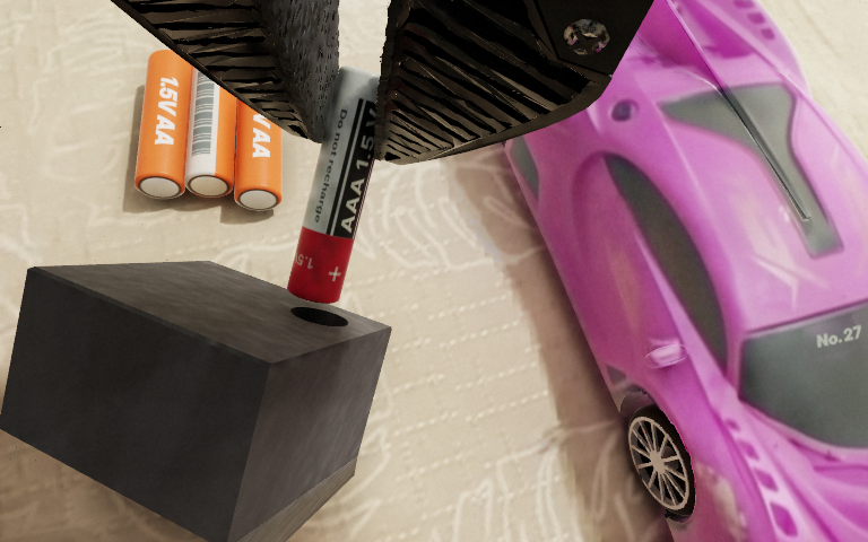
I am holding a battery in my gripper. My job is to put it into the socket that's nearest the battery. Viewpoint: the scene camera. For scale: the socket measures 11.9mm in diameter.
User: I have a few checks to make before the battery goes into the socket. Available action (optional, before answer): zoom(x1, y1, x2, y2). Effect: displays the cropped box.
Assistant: zoom(190, 110, 440, 360)
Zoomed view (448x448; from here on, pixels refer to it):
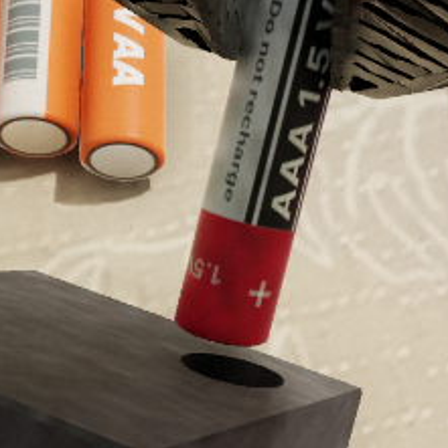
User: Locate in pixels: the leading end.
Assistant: (218, 342)
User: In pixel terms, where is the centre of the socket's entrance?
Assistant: (232, 370)
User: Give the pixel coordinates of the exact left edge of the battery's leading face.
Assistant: (171, 332)
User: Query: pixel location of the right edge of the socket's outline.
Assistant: (284, 382)
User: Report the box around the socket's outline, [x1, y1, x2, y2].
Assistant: [179, 353, 284, 388]
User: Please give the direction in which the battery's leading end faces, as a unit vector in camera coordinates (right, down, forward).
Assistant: [-0.26, 0.95, 0.15]
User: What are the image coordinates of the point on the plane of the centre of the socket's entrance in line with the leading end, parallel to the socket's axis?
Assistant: (210, 374)
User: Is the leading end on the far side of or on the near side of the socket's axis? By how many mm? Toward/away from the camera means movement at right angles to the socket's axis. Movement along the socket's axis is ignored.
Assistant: 4.2 mm to the near side
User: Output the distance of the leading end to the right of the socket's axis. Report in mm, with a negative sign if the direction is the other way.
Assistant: -2.3
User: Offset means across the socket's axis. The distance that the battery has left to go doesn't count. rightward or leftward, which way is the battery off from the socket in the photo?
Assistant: leftward
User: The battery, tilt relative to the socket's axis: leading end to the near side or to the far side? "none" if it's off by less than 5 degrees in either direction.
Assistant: none
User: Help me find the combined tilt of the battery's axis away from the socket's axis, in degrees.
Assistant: 1
